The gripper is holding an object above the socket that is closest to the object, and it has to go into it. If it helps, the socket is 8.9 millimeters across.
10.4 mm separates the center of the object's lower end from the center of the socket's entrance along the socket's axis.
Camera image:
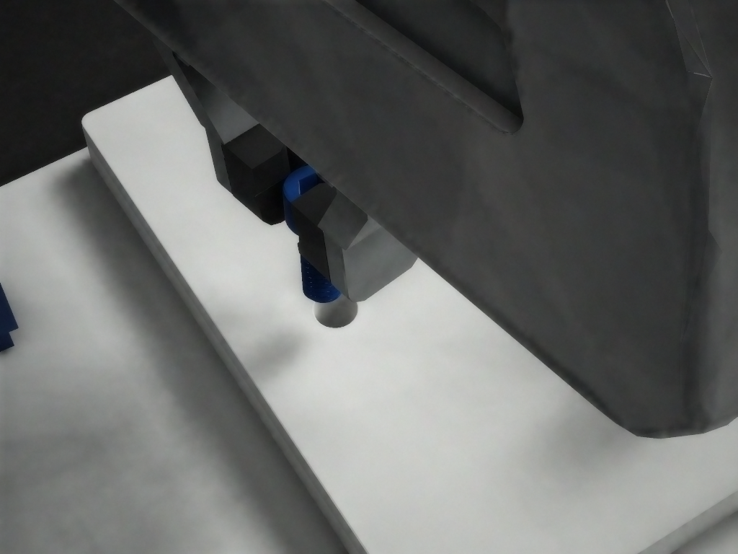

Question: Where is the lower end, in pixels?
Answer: [322, 289]
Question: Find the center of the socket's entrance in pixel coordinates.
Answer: [335, 308]
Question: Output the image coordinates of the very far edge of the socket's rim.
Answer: [334, 290]
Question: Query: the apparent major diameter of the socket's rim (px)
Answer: 44
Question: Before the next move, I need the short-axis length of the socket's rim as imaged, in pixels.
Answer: 37
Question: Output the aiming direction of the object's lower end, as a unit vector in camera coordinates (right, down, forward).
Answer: [0.02, 0.68, 0.74]
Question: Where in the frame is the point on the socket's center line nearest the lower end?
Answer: [334, 280]
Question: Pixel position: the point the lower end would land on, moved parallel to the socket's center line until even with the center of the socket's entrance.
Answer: [324, 317]
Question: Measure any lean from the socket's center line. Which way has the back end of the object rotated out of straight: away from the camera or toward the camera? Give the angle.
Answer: Away from the camera, 9°
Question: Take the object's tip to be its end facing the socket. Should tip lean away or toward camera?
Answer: away
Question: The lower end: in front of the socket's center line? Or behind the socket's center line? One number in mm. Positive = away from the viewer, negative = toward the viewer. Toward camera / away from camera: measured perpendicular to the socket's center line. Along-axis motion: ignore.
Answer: -1.9
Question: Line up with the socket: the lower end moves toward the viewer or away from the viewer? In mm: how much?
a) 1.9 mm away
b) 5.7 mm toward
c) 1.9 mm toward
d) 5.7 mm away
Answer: a
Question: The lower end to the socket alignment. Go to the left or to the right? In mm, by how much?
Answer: 2.3 mm right
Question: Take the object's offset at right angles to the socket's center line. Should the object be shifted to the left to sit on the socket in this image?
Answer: No
